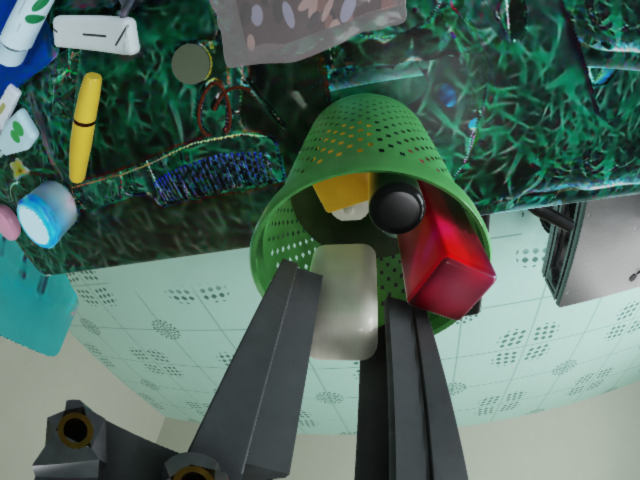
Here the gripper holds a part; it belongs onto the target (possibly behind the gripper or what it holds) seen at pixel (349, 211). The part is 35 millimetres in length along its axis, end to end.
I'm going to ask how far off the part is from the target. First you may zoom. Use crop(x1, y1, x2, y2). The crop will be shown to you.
crop(230, 130, 450, 350)
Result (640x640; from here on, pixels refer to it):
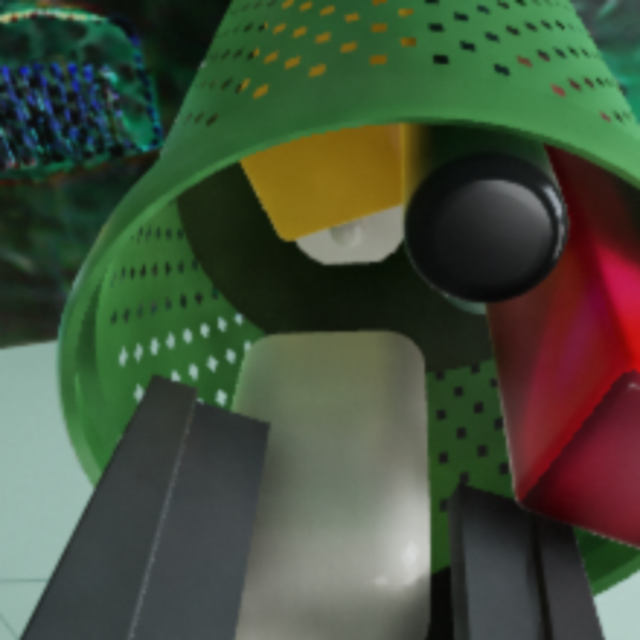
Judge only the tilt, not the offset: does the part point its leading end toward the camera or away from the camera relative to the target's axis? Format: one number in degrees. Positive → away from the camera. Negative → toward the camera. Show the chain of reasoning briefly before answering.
If it were straight, the part would be seen about 43° from end-on
It's seen about 38° from end-on
Its rear end leans 43 - 38 = 5° toward the camera, so its leading end points away from the camera
So: 5
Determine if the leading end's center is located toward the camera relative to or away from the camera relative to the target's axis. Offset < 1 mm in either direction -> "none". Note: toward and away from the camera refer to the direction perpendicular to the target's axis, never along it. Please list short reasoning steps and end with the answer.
Leading end at (335, 400), target at (346, 237)
Gap along the axis ≈ 48.4 mm
Pushed straight on, it lands at (350, 196)
Its miss has a component of 41.4 px toward the camera
Scale that way ≈ 5.19 px/mm
Offset = 41.4 / 5.19 = 8.0 mm
So: toward
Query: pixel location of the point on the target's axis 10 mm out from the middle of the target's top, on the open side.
(343, 272)
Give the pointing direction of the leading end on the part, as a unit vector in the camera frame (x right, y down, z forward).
[0.11, -0.55, 0.83]
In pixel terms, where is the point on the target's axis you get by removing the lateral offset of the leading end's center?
(330, 446)
